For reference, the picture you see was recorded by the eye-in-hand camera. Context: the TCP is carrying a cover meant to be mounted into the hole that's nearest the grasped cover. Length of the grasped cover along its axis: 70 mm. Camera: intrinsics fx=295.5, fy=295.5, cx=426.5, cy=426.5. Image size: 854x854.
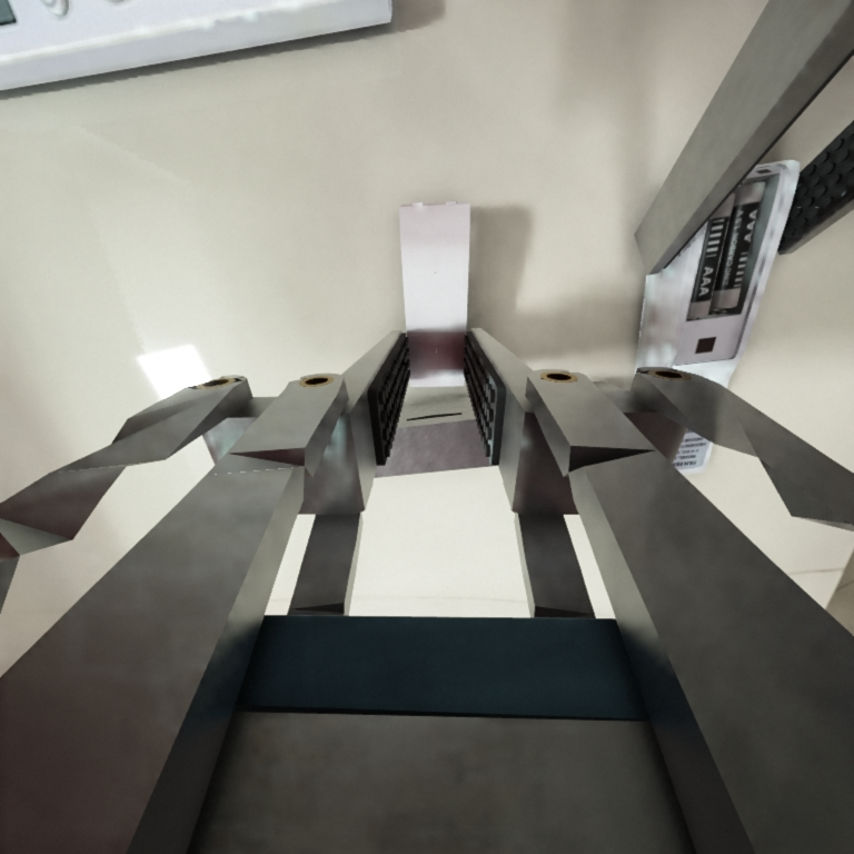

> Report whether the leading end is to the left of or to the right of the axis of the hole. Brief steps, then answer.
Leading end at (436, 385), hole at (434, 416)
Gap along the axis ≈ 12.7 mm
Pushed straight in, it lands at (440, 411)
Its miss has a component of 6.8 px right
Scale that way ≈ 2.1 px/mm
Offset = 6.8 / 2.1 = 3.2 mm
Answer: Right

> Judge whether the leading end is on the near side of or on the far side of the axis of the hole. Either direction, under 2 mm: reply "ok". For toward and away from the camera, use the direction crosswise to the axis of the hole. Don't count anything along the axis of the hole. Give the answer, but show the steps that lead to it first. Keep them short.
Leading end at (436, 385), hole at (434, 416)
Gap along the axis ≈ 12.7 mm
Pushed straight in, it lands at (440, 411)
Its miss has a component of 4.1 px to the far side
Scale that way ≈ 0.67 px/mm
Offset = 4.1 / 0.67 = 6.1 mm
Answer: Far side

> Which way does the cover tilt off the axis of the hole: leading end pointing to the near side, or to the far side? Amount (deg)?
Far side, 8°

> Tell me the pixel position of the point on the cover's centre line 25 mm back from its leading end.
(436, 331)

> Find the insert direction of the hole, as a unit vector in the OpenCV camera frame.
[0.14, 0.92, 0.36]

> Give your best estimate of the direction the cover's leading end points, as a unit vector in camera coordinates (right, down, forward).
[0.03, 0.88, 0.48]

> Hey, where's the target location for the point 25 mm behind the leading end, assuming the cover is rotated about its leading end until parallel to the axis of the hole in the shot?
(429, 330)
